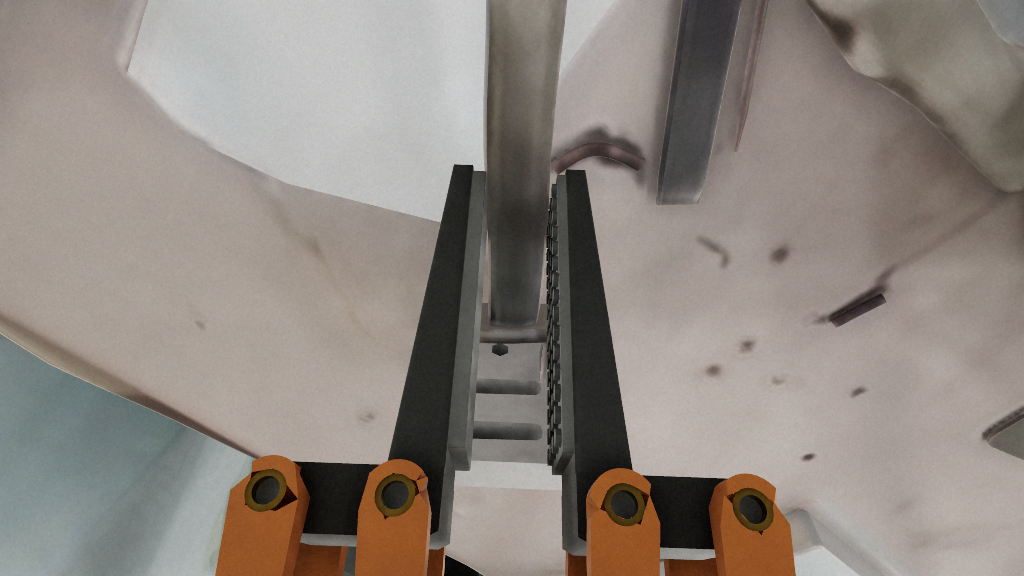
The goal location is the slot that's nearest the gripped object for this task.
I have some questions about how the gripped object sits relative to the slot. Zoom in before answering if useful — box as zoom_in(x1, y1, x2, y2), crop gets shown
zoom_in(270, 110, 660, 500)
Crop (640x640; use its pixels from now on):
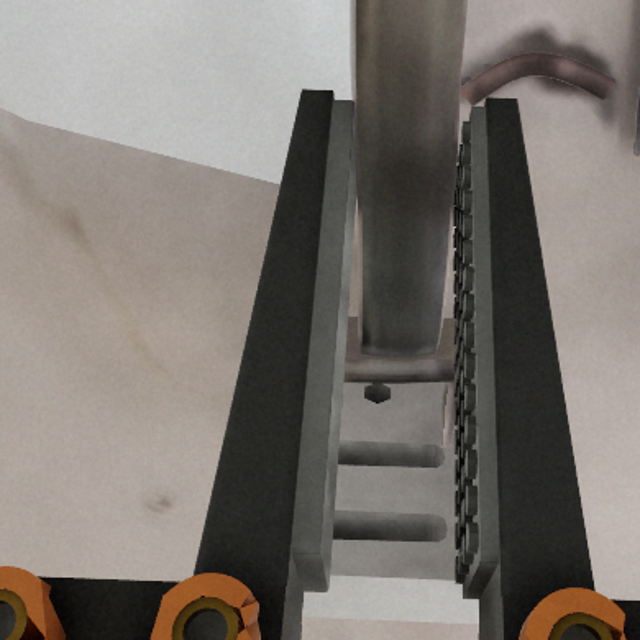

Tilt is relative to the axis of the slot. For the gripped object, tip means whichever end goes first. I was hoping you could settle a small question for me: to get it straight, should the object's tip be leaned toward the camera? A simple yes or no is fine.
Yes

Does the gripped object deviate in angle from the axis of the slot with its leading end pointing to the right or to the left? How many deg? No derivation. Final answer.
right, 1°

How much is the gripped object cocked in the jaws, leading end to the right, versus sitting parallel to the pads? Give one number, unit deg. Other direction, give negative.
0

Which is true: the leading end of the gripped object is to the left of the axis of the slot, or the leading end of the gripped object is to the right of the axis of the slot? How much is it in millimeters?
right, 2.9 mm

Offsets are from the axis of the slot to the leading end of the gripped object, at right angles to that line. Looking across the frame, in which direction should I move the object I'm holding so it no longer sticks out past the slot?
To the left.

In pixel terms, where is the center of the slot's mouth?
(374, 454)

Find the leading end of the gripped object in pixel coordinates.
(388, 444)

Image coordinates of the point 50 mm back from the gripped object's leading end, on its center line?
(394, 270)

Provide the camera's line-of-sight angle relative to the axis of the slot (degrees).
41°

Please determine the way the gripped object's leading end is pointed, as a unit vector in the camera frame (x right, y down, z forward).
[-0.03, 0.72, 0.69]

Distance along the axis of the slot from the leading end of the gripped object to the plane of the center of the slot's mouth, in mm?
3.1 mm

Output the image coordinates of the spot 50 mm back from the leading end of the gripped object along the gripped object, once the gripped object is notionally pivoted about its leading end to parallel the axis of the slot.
(401, 252)

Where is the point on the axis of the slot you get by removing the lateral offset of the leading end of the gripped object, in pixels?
(375, 444)

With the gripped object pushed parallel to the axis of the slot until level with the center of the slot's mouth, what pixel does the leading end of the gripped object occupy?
(388, 454)

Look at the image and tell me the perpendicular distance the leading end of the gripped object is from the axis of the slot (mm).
2.9 mm
